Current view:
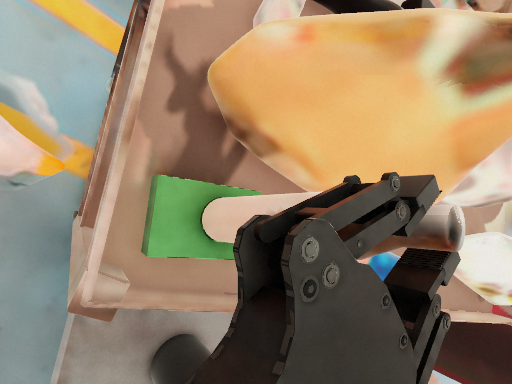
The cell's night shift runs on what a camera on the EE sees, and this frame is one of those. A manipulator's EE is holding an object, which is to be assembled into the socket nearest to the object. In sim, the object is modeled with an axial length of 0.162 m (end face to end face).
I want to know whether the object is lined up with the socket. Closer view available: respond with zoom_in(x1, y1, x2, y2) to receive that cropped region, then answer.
zoom_in(160, 180, 260, 280)
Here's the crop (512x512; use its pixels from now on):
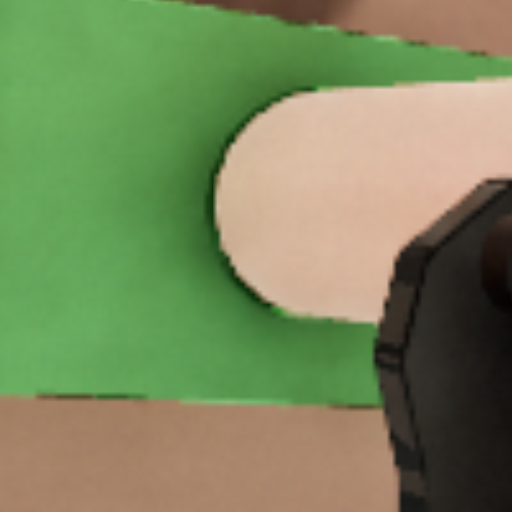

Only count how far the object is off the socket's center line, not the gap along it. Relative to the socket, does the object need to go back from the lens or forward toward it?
Back from the lens, 3.0 mm.

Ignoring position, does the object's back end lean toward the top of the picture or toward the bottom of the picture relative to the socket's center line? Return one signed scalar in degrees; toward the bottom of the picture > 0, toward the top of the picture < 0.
-4

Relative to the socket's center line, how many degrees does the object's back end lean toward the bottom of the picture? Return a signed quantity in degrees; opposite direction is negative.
-4

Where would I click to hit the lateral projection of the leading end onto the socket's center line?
(329, 203)

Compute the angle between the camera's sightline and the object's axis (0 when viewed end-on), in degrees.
33

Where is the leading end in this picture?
(311, 201)

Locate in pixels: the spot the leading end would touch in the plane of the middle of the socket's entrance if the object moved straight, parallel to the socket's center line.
(304, 200)

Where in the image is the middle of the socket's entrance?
(322, 202)

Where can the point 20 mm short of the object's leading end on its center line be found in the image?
(387, 204)

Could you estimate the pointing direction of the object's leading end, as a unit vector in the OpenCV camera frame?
[-0.63, 0.05, 0.77]

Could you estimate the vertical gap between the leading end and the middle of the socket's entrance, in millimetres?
2.5

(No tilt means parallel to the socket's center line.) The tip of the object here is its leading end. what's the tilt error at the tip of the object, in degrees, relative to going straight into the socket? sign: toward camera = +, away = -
+8°

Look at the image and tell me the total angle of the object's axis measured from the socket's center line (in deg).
9
